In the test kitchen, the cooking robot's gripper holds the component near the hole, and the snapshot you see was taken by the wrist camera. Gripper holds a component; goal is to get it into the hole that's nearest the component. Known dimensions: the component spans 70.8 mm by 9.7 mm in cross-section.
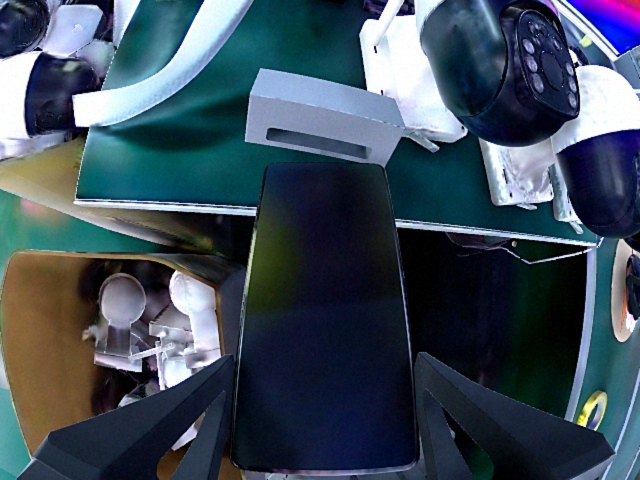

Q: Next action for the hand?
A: Twist the component 13.7° clockwise, as seen from its back end. Shift the component 2.9 mm left and 2.6 mm to the far side. Then guide it straight in.

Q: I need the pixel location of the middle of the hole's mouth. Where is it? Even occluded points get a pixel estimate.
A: [320, 143]

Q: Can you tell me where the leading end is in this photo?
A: [324, 166]

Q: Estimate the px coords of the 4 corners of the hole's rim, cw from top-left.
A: [267, 126], [373, 148], [367, 159], [265, 139]

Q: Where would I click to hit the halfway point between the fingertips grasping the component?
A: [324, 369]

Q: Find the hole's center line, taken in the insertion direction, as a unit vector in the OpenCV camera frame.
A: [0.00, -0.83, 0.56]

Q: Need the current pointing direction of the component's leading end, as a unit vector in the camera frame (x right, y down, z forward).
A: [0.01, -0.83, 0.56]

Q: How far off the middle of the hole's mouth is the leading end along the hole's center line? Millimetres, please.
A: 26.7 mm

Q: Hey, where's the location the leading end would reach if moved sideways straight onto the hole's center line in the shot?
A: [320, 169]

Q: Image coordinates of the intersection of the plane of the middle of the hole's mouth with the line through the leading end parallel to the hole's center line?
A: [324, 139]

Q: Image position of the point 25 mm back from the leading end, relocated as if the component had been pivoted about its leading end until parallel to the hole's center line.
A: [325, 197]
